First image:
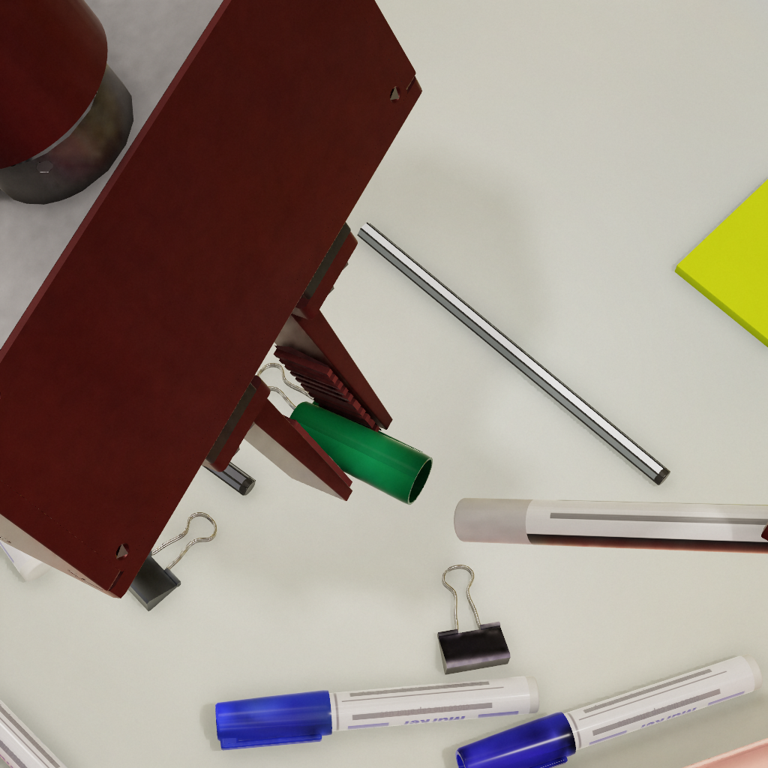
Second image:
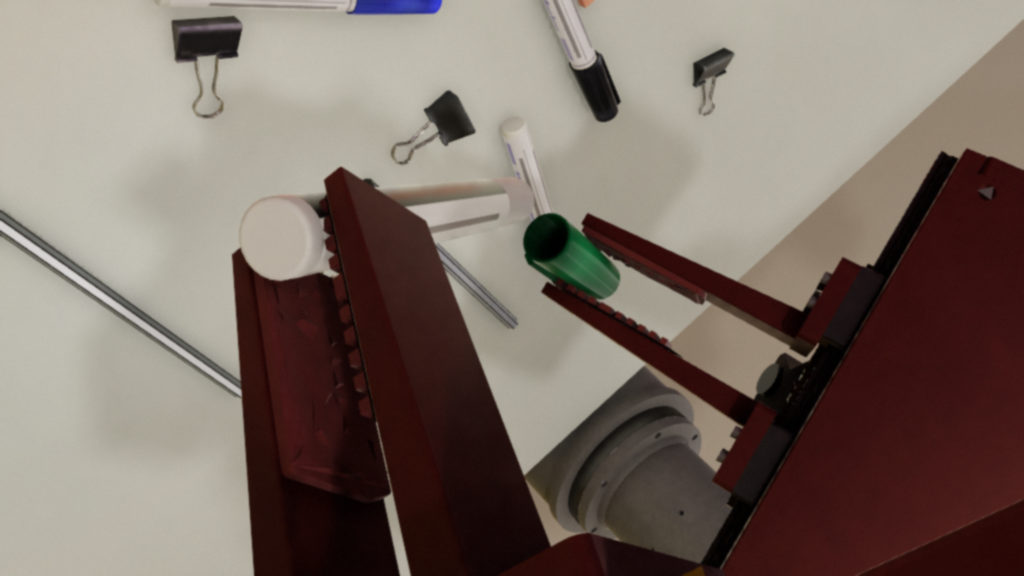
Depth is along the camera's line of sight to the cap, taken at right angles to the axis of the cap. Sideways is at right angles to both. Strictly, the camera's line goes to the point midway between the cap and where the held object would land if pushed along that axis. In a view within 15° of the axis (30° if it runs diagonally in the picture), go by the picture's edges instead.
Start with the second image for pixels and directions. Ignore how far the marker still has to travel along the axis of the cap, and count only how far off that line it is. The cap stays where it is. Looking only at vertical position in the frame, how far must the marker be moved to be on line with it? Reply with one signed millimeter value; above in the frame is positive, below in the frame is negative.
-3 mm
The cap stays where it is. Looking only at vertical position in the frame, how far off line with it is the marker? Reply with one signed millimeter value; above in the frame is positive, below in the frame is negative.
+3 mm
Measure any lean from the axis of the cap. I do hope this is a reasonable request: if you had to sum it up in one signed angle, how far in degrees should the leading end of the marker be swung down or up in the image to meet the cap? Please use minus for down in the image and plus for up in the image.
-13.4°
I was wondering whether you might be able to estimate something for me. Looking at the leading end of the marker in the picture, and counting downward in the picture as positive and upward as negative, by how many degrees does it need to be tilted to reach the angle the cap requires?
+13.4°
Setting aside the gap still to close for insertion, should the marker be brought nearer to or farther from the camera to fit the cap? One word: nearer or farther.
nearer
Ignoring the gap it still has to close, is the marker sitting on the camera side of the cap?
No
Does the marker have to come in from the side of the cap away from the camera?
Yes
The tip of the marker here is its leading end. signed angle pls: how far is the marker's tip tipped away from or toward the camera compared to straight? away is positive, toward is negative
+24.7°
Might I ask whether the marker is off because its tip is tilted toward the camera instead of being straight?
No
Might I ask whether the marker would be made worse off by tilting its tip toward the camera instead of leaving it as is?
No
